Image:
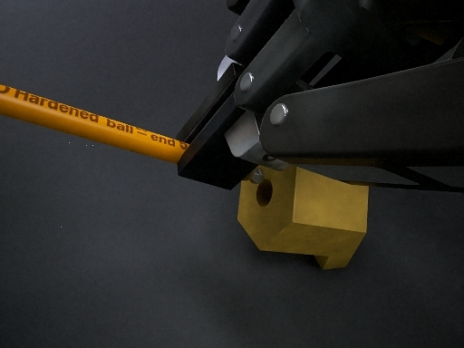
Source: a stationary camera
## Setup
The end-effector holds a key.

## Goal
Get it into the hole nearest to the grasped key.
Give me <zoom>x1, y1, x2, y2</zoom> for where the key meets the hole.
<zoom>200, 150, 300, 250</zoom>
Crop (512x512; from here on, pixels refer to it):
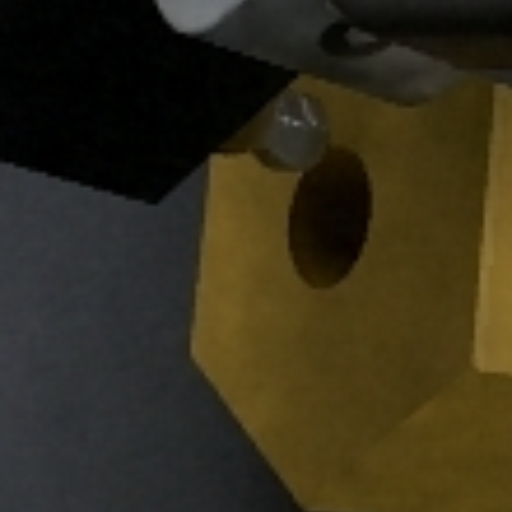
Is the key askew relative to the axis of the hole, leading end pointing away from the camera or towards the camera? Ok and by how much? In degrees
4° away
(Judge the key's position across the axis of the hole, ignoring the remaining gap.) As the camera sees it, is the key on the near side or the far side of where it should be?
the far side
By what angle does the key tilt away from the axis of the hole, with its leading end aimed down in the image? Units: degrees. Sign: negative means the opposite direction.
4
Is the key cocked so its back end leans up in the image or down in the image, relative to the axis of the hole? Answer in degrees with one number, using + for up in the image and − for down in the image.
4
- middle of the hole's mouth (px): (328, 216)
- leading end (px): (312, 138)
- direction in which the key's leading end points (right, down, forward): [0.82, 0.24, 0.52]
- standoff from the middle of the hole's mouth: 2 mm
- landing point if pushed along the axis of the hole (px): (334, 142)
